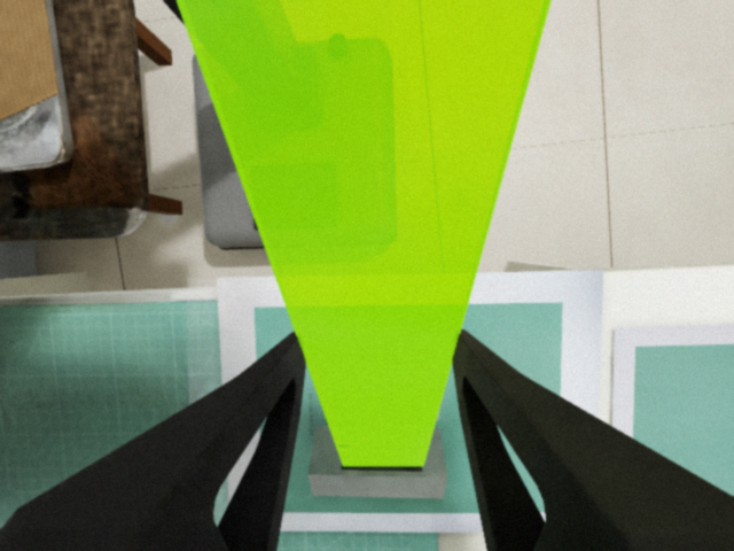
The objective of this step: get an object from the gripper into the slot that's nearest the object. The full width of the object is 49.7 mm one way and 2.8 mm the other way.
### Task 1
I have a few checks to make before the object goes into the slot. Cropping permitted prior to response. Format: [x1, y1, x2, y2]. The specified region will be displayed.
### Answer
[240, 230, 560, 550]
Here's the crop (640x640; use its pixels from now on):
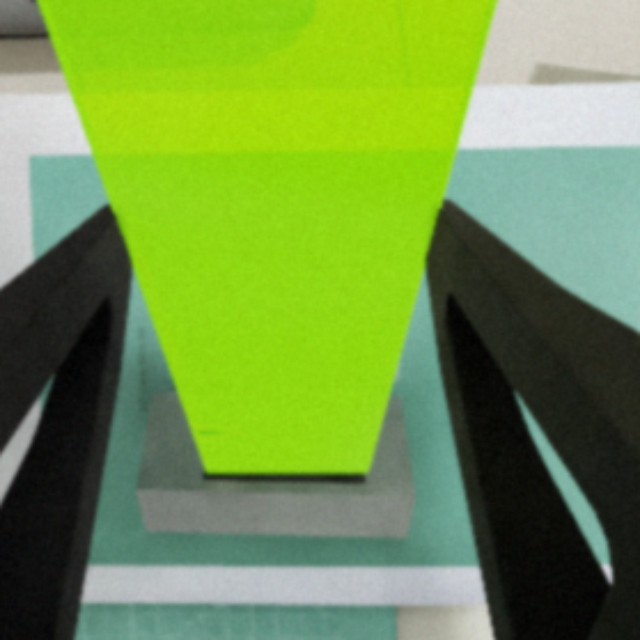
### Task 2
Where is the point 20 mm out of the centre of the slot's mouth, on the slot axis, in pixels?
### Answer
(283, 441)
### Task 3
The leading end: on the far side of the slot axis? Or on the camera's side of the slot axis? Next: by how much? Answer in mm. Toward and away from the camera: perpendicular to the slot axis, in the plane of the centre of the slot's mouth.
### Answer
Far side, 0.6 mm
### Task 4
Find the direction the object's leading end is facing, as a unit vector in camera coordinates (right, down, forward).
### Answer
[0.05, 0.66, 0.75]
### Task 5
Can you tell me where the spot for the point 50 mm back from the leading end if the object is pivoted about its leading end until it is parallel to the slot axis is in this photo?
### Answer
(286, 373)
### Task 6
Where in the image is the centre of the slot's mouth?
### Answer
(283, 476)
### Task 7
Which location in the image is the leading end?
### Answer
(287, 468)
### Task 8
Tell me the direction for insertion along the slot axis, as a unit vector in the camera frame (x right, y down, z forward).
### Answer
[0.03, 0.81, 0.58]
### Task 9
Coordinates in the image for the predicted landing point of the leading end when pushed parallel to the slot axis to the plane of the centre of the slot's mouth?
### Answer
(287, 474)
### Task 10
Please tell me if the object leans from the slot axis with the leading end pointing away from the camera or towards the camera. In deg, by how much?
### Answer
Away, 13°
